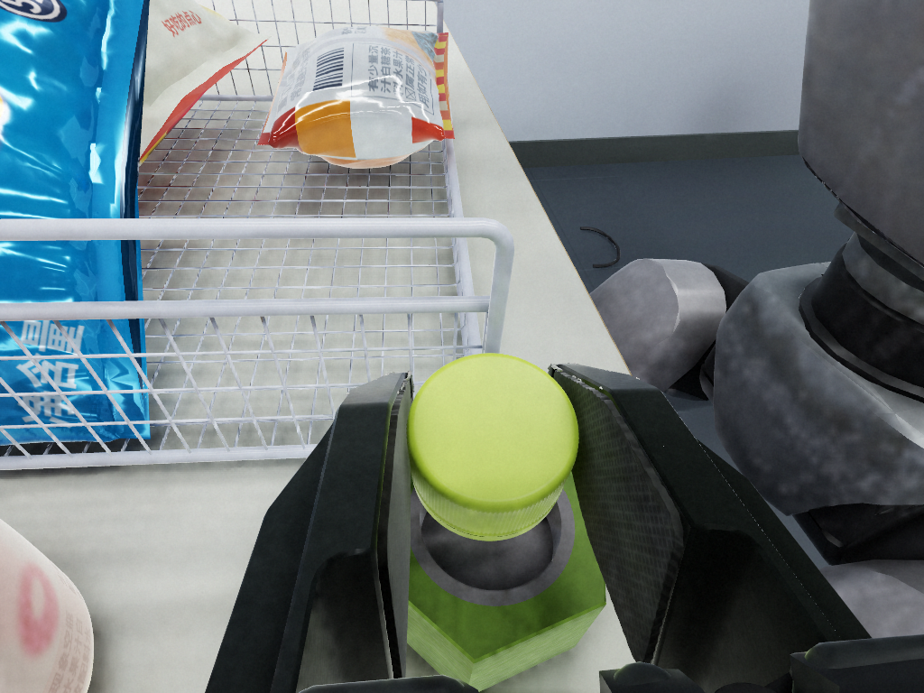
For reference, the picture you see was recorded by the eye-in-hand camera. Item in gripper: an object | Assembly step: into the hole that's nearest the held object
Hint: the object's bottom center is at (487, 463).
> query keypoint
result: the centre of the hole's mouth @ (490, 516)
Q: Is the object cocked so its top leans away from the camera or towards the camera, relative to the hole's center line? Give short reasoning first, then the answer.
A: If it were straight, the object would be seen about 31° from end-on
It's seen about 21° from end-on
Its top leans 31 - 21 = 10° towards the camera, so its bottom points away from the camera
So: Towards
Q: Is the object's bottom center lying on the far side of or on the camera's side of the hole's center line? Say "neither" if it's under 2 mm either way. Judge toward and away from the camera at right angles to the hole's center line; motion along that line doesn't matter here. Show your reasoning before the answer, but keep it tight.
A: Bottom at (487, 463), hole at (490, 516)
Gap along the axis ≈ 21.3 mm
Pushed straight in, it lands at (479, 513)
Its miss has a component of 0.8 px away from the camera
Scale that way ≈ 4.21 px/mm
Offset = 0.8 / 4.21 = 0.2 mm
So: neither
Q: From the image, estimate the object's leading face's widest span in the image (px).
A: 152 px
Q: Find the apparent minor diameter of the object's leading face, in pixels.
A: 144 px
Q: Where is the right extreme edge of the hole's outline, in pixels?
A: (561, 530)
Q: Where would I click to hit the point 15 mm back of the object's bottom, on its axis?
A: (492, 430)
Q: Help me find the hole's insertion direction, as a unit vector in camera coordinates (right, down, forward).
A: [-0.04, 0.69, 0.72]
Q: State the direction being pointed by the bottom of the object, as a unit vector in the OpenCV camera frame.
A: [-0.02, 0.56, 0.83]
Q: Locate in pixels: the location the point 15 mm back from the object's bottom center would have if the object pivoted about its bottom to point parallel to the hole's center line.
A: (493, 417)
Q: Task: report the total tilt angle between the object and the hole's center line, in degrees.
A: 10°
